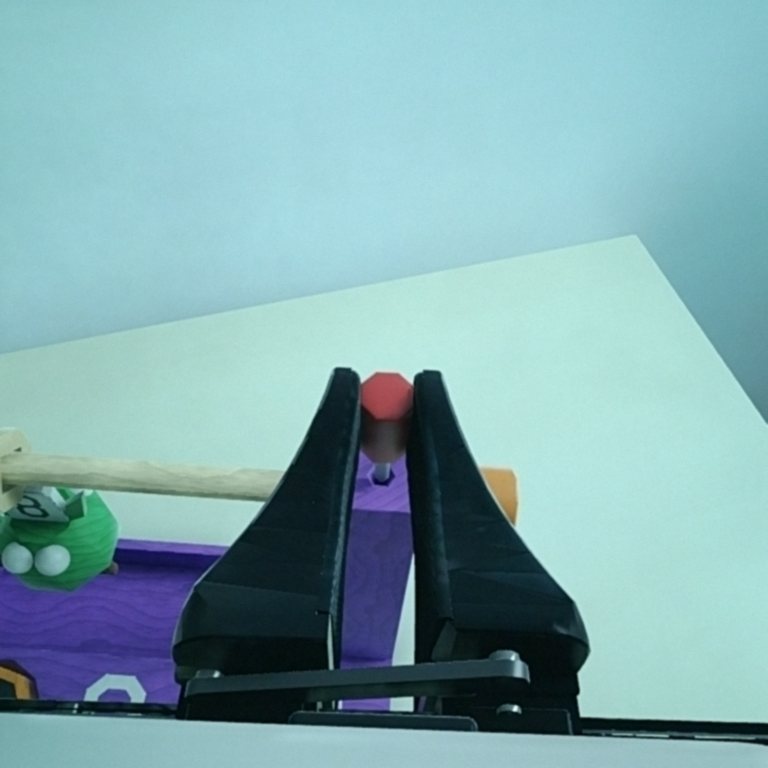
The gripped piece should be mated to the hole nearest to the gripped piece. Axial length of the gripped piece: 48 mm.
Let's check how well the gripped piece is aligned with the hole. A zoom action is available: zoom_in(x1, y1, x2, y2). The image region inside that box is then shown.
zoom_in(340, 410, 450, 520)
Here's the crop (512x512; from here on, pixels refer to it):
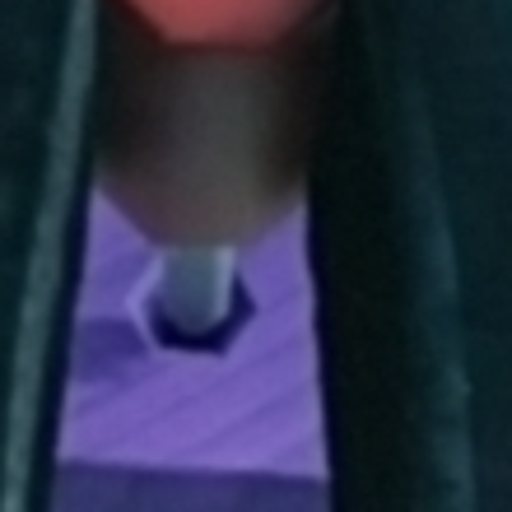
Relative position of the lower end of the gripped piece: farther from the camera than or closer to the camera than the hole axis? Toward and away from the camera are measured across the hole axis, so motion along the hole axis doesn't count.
Closer
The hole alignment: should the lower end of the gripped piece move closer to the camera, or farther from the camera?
Farther
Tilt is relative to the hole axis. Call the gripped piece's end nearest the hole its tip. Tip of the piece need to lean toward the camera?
Yes
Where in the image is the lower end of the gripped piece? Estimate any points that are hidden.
(193, 318)
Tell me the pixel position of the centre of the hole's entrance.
(190, 304)
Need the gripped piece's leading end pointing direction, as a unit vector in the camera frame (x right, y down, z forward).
[-0.03, 0.51, 0.86]
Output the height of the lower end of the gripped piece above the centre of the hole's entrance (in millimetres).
1.7 mm
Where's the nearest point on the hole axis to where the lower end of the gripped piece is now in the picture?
(191, 292)
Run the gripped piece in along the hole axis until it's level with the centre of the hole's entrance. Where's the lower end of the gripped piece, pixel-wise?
(192, 330)
